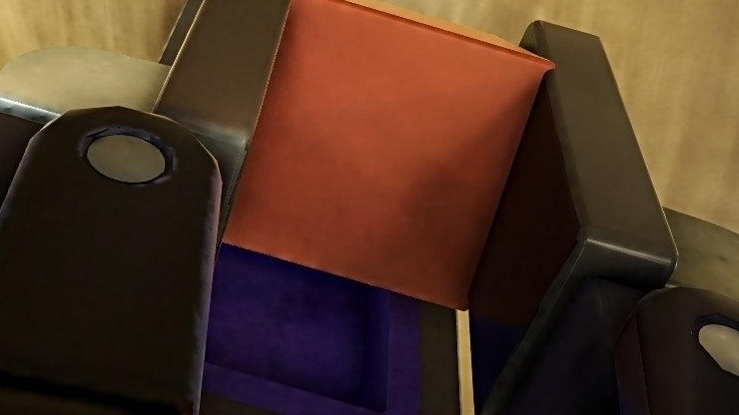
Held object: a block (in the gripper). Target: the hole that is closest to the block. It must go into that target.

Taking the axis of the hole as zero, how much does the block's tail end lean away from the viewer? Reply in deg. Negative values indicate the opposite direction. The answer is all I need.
23

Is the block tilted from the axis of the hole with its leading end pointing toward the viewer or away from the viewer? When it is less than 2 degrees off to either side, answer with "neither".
Toward

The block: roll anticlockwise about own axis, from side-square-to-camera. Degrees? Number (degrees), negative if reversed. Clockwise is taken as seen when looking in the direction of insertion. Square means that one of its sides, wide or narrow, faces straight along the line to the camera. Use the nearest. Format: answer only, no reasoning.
8
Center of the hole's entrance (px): [264, 273]
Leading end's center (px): [334, 236]
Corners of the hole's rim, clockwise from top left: [167, 160], [393, 226], [386, 414], [101, 332]
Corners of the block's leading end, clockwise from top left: [229, 174], [429, 233], [468, 314], [211, 240]
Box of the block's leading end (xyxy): [211, 174, 468, 314]
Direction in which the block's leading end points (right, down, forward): [-0.28, 0.94, 0.20]
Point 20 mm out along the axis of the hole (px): [313, 136]
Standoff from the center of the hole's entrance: 8.9 mm
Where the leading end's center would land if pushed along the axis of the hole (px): [311, 292]
